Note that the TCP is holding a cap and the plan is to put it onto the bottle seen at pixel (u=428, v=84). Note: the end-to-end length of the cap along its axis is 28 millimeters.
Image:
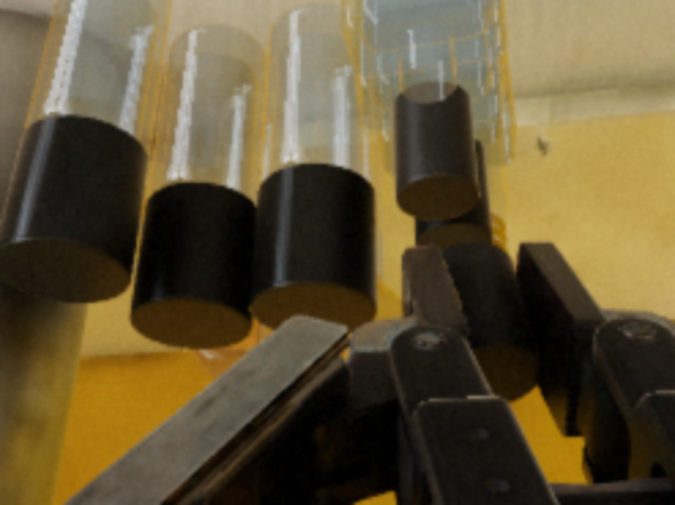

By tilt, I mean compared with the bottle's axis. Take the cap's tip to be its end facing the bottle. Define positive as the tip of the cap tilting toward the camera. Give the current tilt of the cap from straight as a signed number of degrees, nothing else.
-16
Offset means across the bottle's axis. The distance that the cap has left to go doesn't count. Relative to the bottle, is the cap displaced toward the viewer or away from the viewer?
Away from the viewer
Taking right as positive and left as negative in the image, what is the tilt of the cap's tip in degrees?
-6°
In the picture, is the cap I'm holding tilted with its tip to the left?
Yes
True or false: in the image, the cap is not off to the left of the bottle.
True
